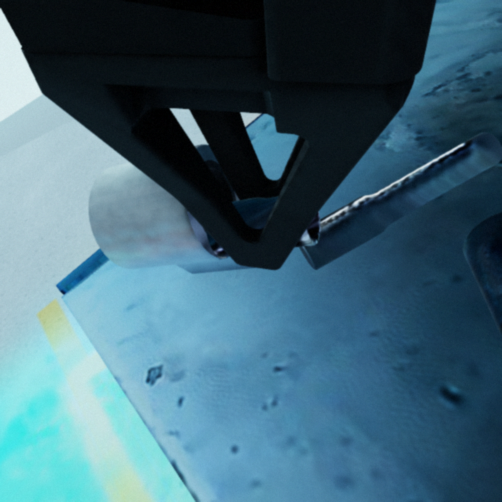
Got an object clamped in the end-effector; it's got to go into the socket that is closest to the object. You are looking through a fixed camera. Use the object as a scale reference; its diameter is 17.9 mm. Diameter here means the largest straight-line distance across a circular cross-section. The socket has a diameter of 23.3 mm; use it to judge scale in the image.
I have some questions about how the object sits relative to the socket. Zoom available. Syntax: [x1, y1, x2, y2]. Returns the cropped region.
[100, 140, 290, 330]
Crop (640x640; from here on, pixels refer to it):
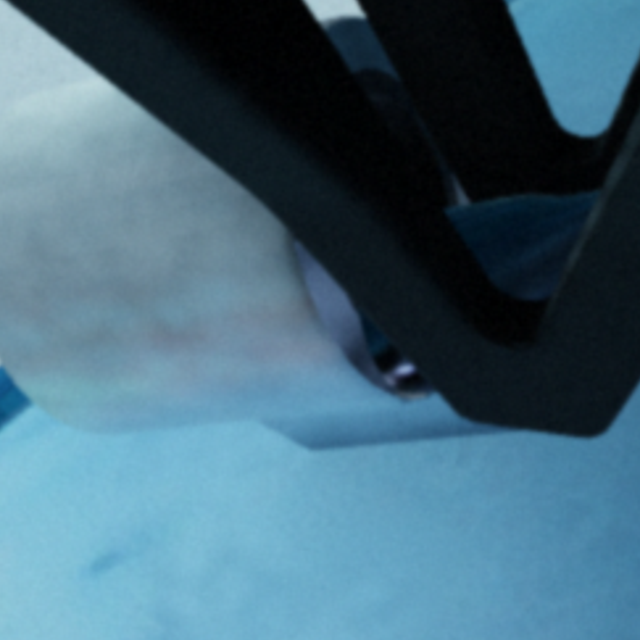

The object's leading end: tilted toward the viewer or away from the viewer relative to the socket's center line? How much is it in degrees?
away, 1°

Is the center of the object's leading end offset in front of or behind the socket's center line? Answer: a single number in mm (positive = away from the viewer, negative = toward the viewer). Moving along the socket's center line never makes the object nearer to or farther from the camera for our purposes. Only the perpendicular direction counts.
-2.0
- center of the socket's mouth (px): (395, 209)
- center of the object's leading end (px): (405, 306)
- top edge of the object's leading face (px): (390, 217)
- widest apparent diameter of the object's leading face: 178 px
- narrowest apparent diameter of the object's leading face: 90 px
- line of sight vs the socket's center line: 61°
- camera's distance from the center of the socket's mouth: 14.3 cm

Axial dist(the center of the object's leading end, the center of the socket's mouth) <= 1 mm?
yes
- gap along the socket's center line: 0.4 mm
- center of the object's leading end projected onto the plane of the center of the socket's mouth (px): (401, 306)
